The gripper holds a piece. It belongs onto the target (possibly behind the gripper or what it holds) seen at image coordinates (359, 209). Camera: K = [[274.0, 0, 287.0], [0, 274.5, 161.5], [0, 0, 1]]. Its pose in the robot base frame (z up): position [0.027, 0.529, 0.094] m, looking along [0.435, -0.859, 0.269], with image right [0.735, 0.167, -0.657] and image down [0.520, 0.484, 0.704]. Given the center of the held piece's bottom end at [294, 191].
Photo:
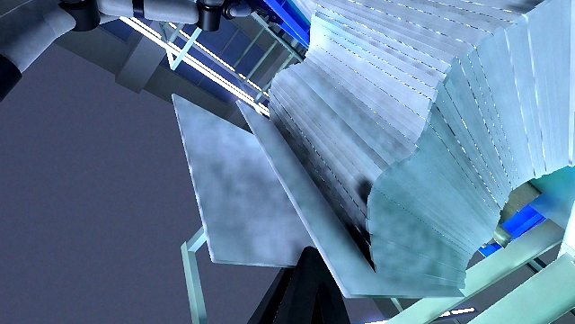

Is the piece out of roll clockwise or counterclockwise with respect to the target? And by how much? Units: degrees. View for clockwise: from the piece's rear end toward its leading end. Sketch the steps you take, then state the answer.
Across its leading end, its midline runs from [265, 140] to [338, 269]
Matched to the target, that would run from [266, 141] to [336, 268]
So it's rolled about 2° clockwise
Answer: clockwise, 2°
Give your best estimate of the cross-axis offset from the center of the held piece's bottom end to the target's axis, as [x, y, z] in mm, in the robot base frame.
[26.4, 23.1, 0.0]
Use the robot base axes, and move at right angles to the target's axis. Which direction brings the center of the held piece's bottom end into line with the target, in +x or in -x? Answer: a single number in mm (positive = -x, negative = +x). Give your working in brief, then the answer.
Move down in the image ≈ 35.1 mm, along [0.78, 0.62, 0.00]
Move away from the camera ≈ -1.7 mm, along [0.62, -0.78, 0.00]
x: 35.1 × 0.78 + -1.7 × 0.62 = 26.3 mm
Answer: -26.3
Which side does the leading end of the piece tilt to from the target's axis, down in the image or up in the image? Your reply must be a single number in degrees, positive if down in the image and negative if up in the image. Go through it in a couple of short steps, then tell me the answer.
Leading end at [294, 191]
10 mm back along its center line: [284, 201]
If it were straight, that would be at [284, 202]
The difference has a component of 0.2 px up in the image
At about 1.53 px/mm, that's 0.2 / 1.53 = 0.1 mm
Its rear end leans asin(0.1 / 10) = 1° that way, so its leading end points down in the image
Answer: 1
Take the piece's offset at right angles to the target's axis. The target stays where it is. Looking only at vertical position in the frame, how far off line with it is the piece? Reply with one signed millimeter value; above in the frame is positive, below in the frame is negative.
+35.1 mm
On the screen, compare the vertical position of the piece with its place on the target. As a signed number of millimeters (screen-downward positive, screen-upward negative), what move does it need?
+35.1 mm
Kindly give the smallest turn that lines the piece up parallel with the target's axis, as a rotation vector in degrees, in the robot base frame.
[-1, 0, 0]
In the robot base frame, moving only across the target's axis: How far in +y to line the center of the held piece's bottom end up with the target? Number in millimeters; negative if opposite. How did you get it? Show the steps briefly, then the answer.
Move down in the image ≈ 35.1 mm, along [0.78, 0.62, 0.00]
Move away from the camera ≈ -1.7 mm, along [0.62, -0.78, 0.00]
y: 35.1 × 0.62 + -1.7 × -0.78 = 23.1 mm
Answer: 23.1
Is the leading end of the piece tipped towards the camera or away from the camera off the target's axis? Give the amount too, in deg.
towards, 1°
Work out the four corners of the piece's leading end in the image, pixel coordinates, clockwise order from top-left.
[172, 92], [320, 169], [393, 273], [215, 259]
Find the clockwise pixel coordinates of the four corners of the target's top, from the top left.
[234, 100], [364, 183], [463, 299], [343, 301]
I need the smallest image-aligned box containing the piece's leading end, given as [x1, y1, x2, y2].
[172, 92, 393, 273]
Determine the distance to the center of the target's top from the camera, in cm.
17.0 cm
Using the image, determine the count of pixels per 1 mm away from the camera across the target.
0.4
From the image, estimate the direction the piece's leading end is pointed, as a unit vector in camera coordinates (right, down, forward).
[0.66, -0.70, -0.29]
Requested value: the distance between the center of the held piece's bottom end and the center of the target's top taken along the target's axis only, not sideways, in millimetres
22.8 mm
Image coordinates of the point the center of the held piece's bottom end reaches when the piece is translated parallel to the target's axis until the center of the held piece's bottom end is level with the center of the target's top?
[318, 167]
